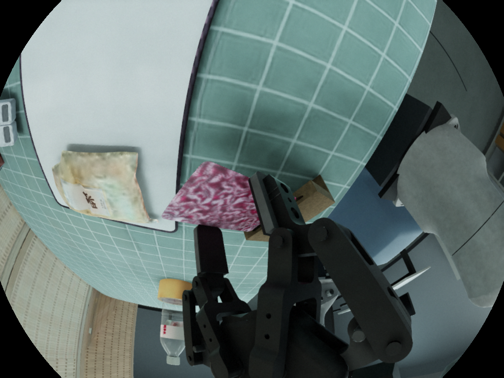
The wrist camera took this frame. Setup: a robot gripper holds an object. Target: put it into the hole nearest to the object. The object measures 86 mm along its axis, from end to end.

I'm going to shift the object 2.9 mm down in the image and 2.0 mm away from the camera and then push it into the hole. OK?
No. That move goes the wrong way. Move the object 2.9 mm up in the image and 2.0 mm away from the camera. Then push it straight in.
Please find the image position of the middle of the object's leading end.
(271, 216)
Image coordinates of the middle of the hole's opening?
(275, 213)
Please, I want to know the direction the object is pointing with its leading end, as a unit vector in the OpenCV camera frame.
[0.67, 0.24, 0.70]
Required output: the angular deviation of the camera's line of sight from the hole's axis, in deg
37°
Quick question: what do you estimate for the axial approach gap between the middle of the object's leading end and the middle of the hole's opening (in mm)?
6.2 mm
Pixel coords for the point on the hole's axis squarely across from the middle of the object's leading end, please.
(270, 212)
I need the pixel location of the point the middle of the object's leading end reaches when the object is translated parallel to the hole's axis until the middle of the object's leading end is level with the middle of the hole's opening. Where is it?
(276, 217)
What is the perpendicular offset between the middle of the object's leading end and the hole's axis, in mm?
3.6 mm
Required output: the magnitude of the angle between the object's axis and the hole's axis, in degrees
1°
